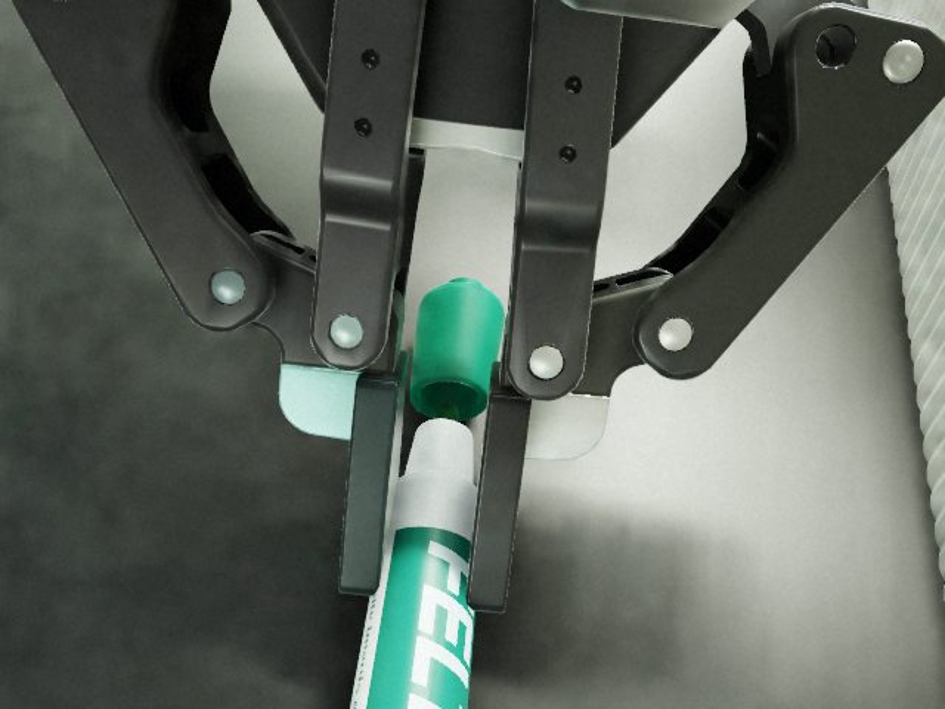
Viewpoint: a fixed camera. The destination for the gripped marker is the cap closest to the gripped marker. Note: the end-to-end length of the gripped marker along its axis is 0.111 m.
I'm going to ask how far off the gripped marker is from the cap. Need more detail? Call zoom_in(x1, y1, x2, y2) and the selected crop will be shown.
zoom_in(290, 300, 610, 620)
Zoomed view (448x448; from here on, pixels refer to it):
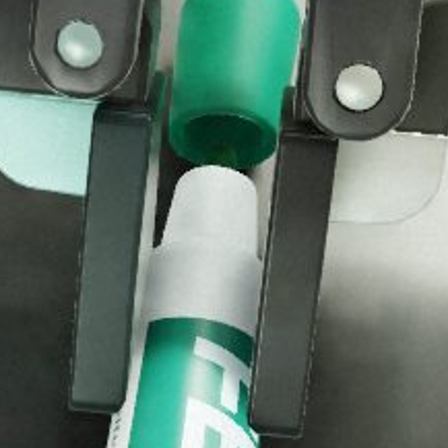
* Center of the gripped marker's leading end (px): (222, 149)
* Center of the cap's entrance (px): (222, 140)
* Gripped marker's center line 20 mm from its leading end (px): (206, 268)
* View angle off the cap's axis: 57°
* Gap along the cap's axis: 2.4 mm
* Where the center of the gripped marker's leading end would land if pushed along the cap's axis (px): (224, 134)
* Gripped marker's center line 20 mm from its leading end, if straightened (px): (204, 275)
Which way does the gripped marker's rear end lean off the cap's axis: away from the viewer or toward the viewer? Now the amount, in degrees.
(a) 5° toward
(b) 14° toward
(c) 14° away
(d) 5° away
a
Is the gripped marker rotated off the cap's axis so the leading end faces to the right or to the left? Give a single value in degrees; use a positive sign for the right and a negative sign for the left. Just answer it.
0
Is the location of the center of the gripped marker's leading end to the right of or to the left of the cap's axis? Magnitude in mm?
0.1 mm right
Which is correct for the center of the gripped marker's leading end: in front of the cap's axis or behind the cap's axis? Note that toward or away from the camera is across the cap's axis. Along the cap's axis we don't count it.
In front
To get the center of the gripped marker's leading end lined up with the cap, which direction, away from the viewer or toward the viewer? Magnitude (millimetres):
1.5 mm away
